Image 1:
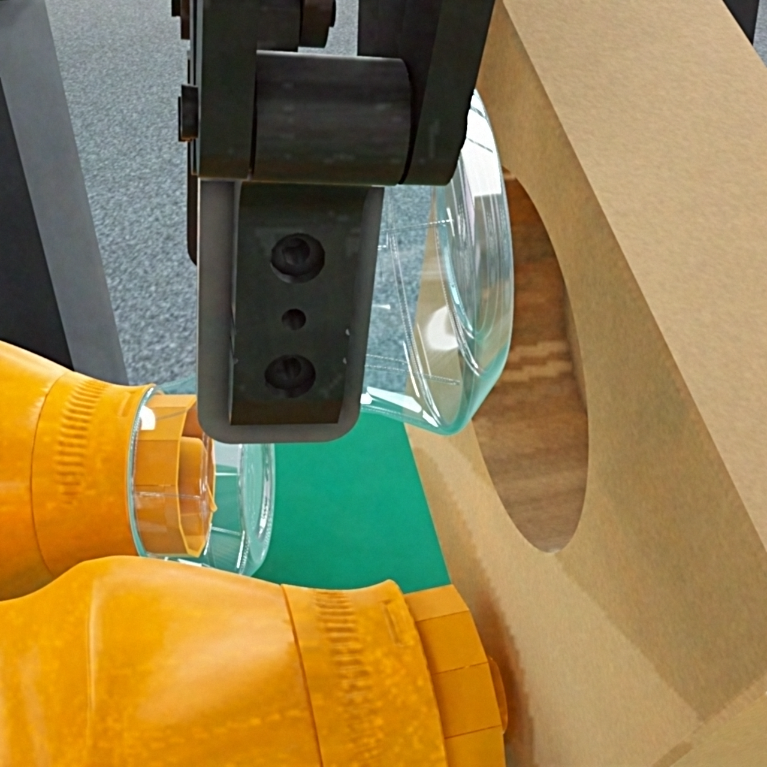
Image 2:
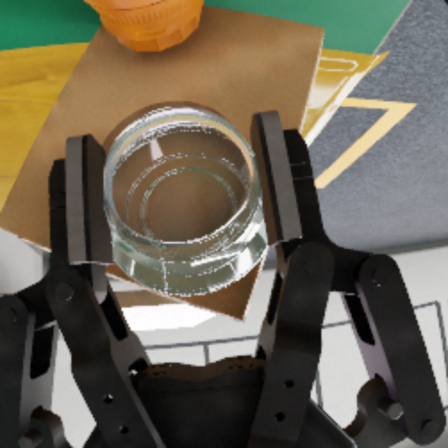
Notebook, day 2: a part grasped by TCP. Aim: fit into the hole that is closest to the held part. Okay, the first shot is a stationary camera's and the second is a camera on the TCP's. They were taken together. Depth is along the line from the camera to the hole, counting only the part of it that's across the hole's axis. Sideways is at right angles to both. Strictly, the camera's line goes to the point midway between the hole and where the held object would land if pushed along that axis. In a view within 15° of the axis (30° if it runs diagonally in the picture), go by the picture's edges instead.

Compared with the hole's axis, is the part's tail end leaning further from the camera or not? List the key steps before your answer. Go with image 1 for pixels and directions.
If it were straight, the part would be seen about 74° from end-on
It's seen about 77° from end-on
Its tail end leans 77 - 74 = 3° further from the camera, so its leading end points nearer to the camera
=> Yes
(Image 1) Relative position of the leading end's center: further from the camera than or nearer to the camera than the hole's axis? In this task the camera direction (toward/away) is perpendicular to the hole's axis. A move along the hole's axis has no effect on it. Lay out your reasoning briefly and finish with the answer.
Image 1: leading end at (471, 229), hole at (508, 359)
Image 2: leading end at (188, 212), hole at (168, 168)
Let g be the gap along the axis, d the offset away from image 1's camera, and s the offset downward in image 1
s ≈ -21.8 mm
In image 1 it looks 2.2 mm out along the axis: 0.95 g + 0.3 d + 0.02 s = 2.2
In image 2 it looks -0.3 mm across the axis (right is positive): 0.99 d - 0.17 s = -0.3
Solving: g = 4.1 mm, d = -4.0 mm
=> Nearer
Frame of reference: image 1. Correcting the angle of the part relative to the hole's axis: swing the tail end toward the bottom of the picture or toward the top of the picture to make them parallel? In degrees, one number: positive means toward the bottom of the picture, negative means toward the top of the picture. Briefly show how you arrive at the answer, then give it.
Leading end at (471, 229)
10 mm back along its center line: (410, 237)
If it were straight, that would be at (411, 238)
The difference has a component of 1.5 px toward the top of the picture
At about 6.37 px/mm, that's 1.5 / 6.37 = 0.2 mm
Its tail end leans asin(0.2 / 10) = 1° that way, so its leading end points toward the bottom of the picture
=> 1
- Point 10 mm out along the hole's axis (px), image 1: (450, 369)
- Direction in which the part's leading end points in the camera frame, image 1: [0.98, -0.14, 0.12]
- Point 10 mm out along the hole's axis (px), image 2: (162, 157)
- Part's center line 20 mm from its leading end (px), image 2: (183, 192)
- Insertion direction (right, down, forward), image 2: [0.12, 0.37, 0.92]
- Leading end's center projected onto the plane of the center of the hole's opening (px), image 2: (190, 215)
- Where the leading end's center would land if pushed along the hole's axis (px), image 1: (495, 225)
